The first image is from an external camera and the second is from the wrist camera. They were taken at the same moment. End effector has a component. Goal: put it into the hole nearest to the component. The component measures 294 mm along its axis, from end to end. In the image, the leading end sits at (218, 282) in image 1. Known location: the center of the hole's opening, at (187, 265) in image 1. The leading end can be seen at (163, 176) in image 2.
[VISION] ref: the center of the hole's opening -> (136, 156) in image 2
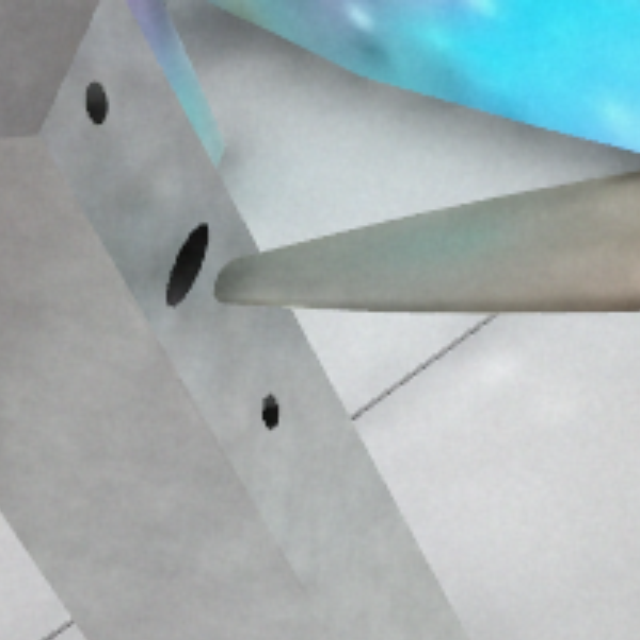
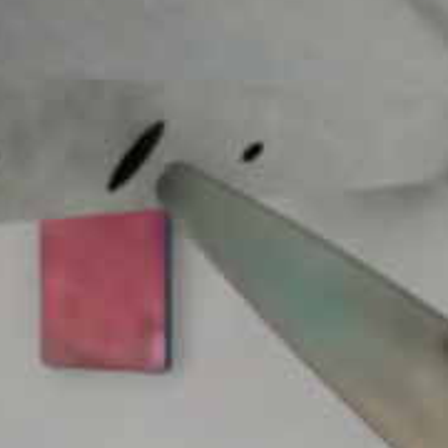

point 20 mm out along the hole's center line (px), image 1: (353, 254)
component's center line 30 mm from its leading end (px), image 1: (481, 256)
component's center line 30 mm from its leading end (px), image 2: (341, 320)
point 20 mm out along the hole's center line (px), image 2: (247, 266)
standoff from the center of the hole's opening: 3 mm
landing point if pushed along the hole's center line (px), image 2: (146, 159)
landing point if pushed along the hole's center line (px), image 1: (194, 283)

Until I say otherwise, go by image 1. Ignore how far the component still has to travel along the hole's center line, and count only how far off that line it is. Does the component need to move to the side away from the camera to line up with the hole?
No

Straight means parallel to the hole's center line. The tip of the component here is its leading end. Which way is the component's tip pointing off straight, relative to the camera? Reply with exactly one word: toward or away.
toward

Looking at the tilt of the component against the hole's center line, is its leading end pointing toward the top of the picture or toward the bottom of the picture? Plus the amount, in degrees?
down, 2°
